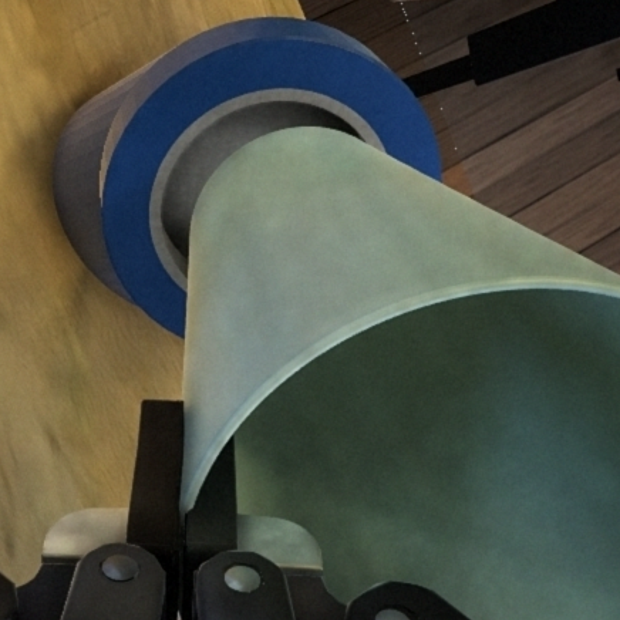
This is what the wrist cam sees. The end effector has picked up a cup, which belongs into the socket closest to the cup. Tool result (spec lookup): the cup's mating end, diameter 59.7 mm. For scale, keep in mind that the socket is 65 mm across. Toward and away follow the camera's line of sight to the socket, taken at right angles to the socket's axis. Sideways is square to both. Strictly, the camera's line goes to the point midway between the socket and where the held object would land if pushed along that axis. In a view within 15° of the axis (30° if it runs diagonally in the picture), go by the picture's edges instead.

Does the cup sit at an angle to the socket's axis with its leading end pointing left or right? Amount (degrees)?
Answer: 1 deg left
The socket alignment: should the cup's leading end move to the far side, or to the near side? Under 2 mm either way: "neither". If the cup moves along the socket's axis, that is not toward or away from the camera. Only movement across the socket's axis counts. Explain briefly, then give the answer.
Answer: Leading end at [294, 229], socket at [270, 210]
Gap along the axis ≈ 31.9 mm
Pushed straight in, it lands at [273, 185]
Its miss has a component of 21.4 px to the near side
Scale that way ≈ 3.11 px/mm
Offset = 21.4 / 3.11 = 6.9 mm
=> Far side
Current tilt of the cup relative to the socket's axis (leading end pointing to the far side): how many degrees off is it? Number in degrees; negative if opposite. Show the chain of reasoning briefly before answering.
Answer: Leading end at [294, 229]
50 mm back along its center line: [341, 314]
If it were straight, that would be at [338, 322]
The difference has a component of 6.1 px to the near side
At about 3.85 px/mm, that's 6.1 / 3.85 = 1.6 mm
Its tail end leans asin(1.6 / 50) = 2° that way, so its leading end points to the far side
=> 2
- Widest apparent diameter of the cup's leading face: 218 px
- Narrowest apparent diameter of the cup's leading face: 191 px
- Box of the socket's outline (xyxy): [160, 101, 381, 306]
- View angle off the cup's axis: 25 deg
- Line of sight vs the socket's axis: 25 deg
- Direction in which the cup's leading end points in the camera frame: [-0.02, -0.49, 0.87]
